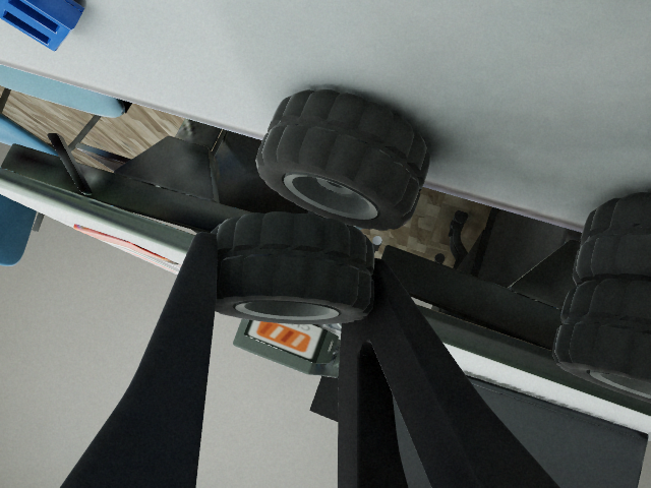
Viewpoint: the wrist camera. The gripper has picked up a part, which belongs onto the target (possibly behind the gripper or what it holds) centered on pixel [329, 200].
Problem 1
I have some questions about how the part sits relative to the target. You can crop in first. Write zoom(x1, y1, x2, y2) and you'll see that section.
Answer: zoom(170, 90, 480, 400)
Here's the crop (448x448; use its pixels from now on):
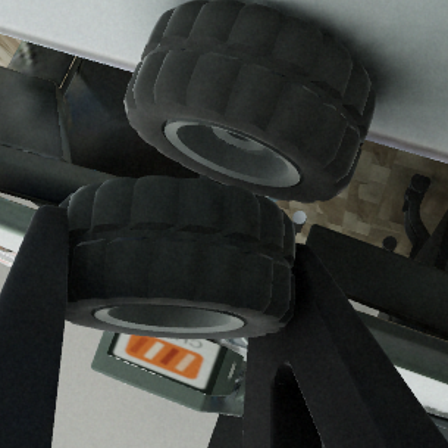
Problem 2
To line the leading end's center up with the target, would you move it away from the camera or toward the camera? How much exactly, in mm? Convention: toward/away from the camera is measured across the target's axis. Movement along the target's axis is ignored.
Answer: toward, 3.4 mm
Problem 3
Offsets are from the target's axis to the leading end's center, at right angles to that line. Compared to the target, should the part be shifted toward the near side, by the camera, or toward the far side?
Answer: Toward the near side, 3.4 mm.
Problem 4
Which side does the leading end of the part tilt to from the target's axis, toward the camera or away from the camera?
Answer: away
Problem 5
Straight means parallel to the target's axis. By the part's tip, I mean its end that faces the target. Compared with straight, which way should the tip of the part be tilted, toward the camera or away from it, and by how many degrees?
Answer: Toward the camera, 8°
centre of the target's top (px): (230, 159)
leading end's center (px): (177, 214)
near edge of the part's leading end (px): (185, 171)
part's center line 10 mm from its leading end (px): (171, 291)
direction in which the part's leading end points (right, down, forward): [0.05, -0.95, 0.31]
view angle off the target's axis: 73 degrees
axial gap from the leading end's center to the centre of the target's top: 8.5 mm
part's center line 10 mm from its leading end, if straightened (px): (148, 288)
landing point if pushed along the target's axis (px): (200, 155)
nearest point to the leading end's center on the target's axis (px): (206, 221)
